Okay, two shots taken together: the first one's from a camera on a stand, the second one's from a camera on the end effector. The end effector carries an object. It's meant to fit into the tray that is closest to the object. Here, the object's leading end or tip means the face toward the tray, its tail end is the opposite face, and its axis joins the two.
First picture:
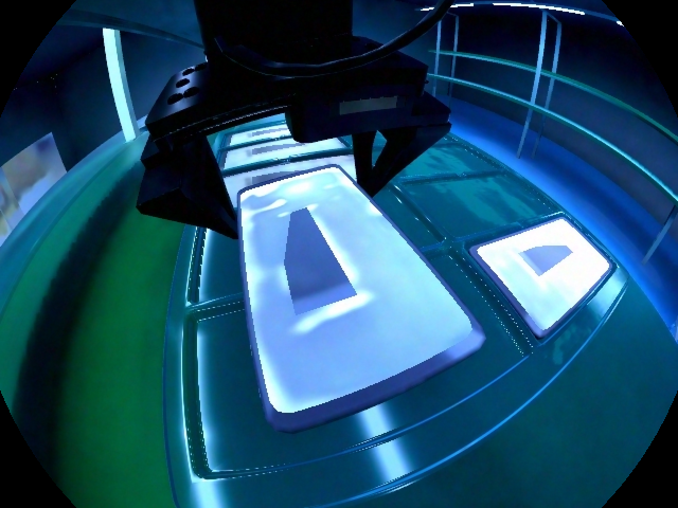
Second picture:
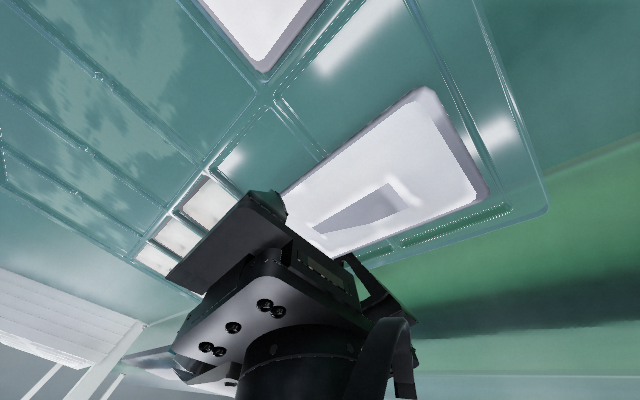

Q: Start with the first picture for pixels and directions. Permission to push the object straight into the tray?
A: Not yet. Tilt the object's tail end 5° to the right, pivoting on its leading end. Turn it 2° clockwise, as seen from its tail end. Move the object 4.8 mm to the right and 1.6 mm nearer to the camera. Then slide it straight in.

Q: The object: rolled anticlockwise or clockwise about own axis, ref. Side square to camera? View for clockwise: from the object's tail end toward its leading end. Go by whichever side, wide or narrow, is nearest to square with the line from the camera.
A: Anticlockwise
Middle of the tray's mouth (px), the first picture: [329, 275]
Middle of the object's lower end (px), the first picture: [318, 242]
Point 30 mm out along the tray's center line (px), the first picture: [326, 237]
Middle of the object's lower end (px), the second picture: [341, 210]
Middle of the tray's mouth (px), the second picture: [343, 187]
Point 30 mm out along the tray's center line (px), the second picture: [340, 208]
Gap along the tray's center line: 25.7 mm
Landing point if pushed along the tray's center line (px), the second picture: [344, 192]
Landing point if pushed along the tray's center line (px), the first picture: [321, 274]

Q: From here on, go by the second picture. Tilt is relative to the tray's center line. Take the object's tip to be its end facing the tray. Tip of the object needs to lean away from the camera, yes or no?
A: Yes

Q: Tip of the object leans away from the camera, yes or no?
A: No
